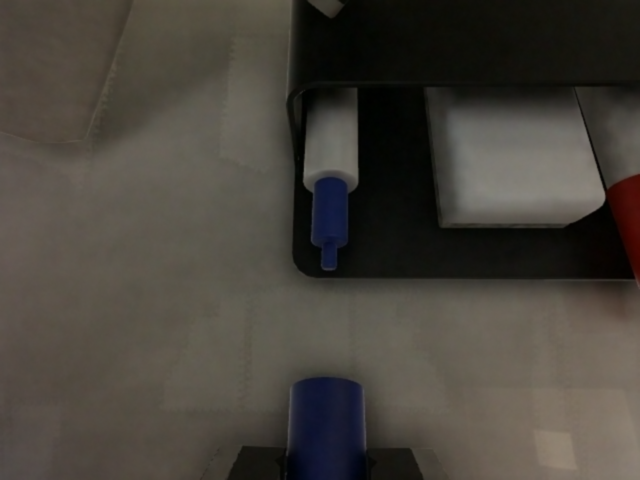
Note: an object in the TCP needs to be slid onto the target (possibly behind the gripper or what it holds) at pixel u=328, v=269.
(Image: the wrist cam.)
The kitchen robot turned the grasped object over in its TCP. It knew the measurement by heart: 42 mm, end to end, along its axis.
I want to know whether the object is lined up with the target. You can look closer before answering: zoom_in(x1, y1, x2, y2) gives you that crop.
zoom_in(210, 190, 500, 480)
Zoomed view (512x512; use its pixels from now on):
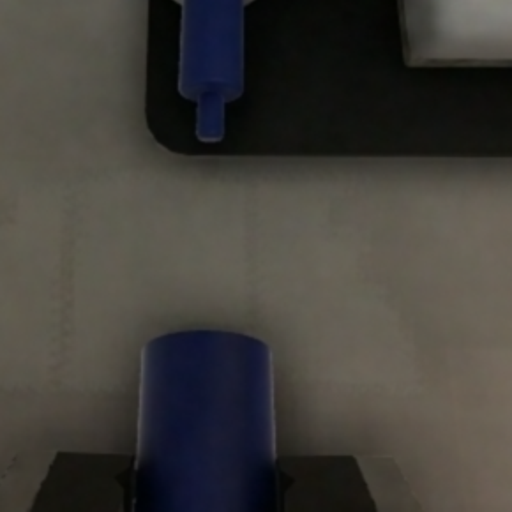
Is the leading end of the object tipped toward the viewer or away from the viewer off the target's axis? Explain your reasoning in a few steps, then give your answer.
If it were straight, the object would be seen about 94° from end-on
It's seen about 72° from end-on
Its tail end leans 94 - 72 = 22° toward the viewer, so its leading end points away from the viewer
Final answer: away
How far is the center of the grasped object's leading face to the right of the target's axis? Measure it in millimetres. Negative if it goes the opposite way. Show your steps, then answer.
Leading end at (206, 353), target at (209, 139)
Gap along the axis ≈ 32.4 mm
Pushed straight on, it lands at (207, 139)
Its miss has a component of 2.0 px to the left
Scale that way ≈ 6.06 px/mm
Offset = 2.0 / 6.06 = 0.3 mm
Final answer: -0.3
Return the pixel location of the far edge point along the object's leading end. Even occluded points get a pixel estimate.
(206, 373)
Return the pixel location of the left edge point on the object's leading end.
(142, 352)
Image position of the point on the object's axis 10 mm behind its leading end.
(206, 430)
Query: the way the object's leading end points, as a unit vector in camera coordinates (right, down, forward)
[0.02, -0.75, 0.66]
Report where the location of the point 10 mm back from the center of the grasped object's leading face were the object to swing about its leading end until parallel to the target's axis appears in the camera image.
(206, 430)
